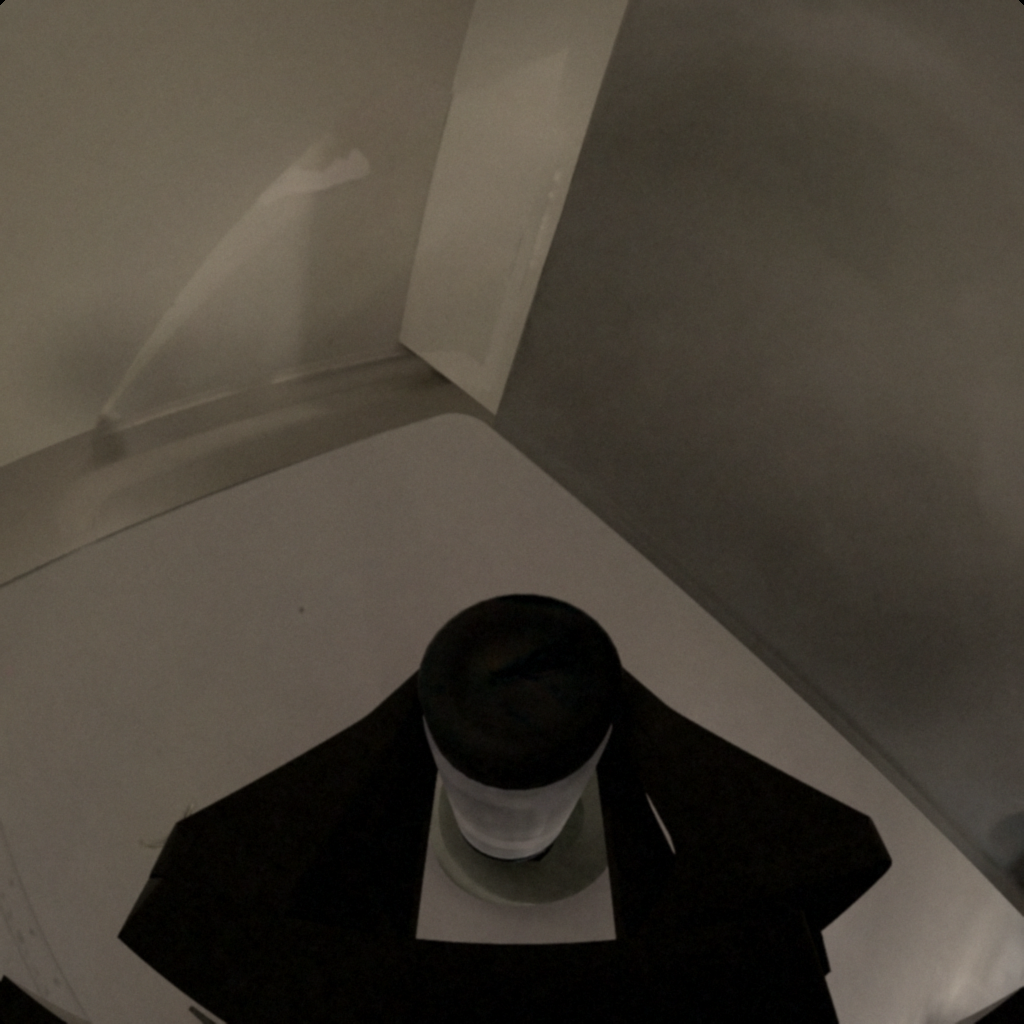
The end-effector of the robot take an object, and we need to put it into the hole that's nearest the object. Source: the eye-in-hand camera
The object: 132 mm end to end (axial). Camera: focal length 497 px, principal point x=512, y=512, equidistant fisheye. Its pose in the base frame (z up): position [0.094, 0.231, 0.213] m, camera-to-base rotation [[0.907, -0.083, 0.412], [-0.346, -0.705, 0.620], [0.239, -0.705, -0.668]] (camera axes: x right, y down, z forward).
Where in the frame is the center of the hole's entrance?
x=534, y=813

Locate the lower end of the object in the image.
x=510, y=812

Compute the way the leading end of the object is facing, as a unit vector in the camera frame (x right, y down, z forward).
[0.02, 0.71, 0.71]

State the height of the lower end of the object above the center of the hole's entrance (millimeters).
11.6 mm

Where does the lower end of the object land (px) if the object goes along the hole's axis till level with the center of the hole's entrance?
x=504, y=817

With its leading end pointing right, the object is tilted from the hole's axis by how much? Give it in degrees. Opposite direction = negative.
15

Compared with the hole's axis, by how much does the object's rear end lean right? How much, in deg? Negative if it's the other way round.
-15

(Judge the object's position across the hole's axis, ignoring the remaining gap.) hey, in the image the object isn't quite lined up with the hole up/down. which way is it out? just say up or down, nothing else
down

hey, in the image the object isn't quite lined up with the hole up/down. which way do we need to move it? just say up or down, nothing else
up

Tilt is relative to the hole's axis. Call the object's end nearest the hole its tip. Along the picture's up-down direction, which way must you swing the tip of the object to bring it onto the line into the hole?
Downward

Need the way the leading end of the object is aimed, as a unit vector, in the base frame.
[0.26, -0.07, -0.96]

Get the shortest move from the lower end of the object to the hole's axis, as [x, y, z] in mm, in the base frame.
[13.4, -2.4, 0.0]

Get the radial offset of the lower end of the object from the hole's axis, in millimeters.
13.6 mm
